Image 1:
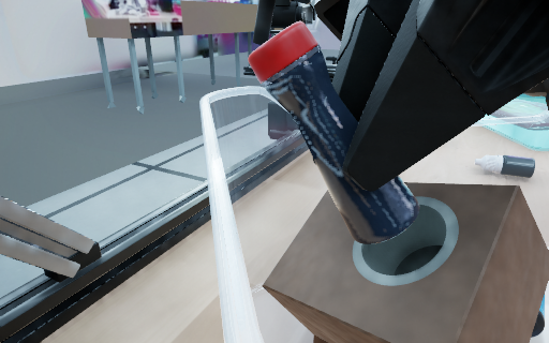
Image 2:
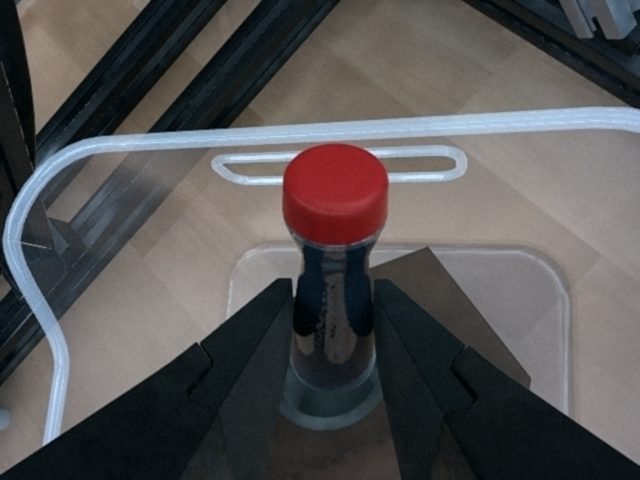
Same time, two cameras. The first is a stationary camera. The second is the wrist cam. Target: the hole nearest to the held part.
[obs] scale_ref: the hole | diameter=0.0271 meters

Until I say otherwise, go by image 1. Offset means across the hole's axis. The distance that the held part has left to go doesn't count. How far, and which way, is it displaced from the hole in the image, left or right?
1.0 mm left
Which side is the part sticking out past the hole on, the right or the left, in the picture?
left
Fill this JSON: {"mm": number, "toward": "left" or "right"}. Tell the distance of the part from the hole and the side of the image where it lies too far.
{"mm": 1.0, "toward": "left"}
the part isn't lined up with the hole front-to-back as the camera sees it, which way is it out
back, away from the camera
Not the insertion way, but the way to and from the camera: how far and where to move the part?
2.2 mm closer to the camera
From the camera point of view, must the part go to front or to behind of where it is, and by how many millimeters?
To front, 2.2 mm
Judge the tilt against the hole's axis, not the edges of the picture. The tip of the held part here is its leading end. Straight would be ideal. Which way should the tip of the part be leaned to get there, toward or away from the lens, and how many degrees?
Away from the lens, 12°
